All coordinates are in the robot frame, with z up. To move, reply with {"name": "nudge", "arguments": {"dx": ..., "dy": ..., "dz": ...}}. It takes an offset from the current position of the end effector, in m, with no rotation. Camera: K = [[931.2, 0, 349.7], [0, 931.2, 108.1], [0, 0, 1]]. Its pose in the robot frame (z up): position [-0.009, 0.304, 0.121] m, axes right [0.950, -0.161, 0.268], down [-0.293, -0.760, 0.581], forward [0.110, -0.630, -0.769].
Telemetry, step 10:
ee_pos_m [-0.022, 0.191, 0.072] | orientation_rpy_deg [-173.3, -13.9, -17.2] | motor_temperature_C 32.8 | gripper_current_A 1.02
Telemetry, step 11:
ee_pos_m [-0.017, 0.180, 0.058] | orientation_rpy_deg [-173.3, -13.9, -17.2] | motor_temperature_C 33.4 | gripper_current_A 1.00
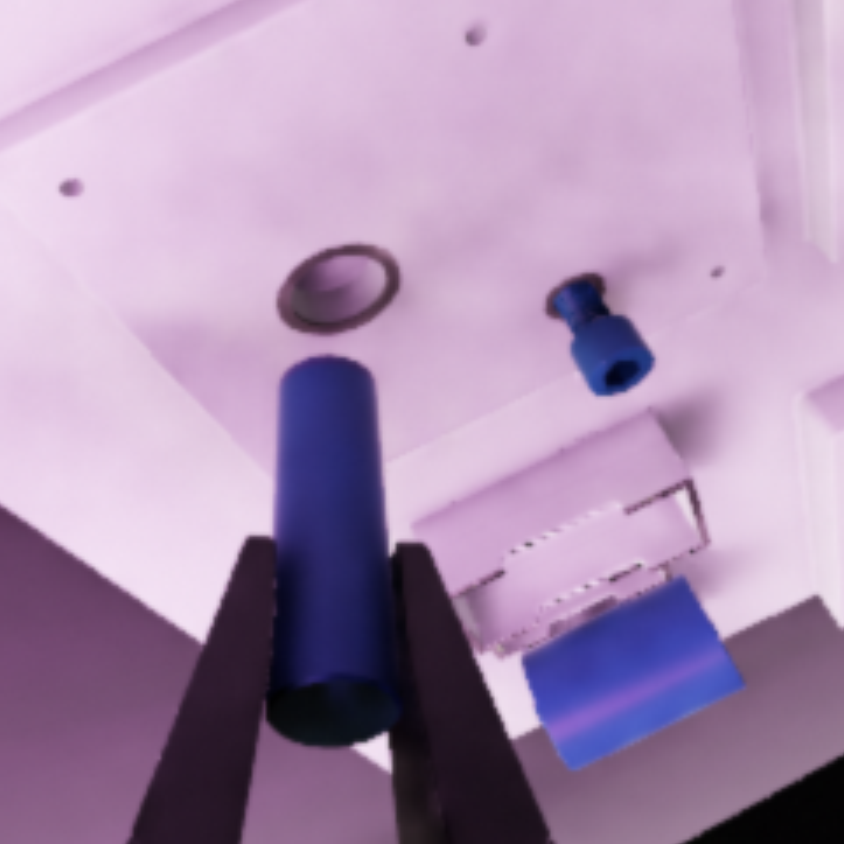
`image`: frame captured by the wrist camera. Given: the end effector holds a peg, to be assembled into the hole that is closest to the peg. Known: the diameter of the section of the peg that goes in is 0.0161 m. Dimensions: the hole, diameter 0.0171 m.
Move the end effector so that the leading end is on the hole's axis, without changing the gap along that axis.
{"name": "nudge", "arguments": {"dx": 0.007, "dy": 0.005, "dz": 0.000}}
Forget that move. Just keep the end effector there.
{"name": "nudge", "arguments": {"dx": 0.000, "dy": 0.000, "dz": 0.000}}
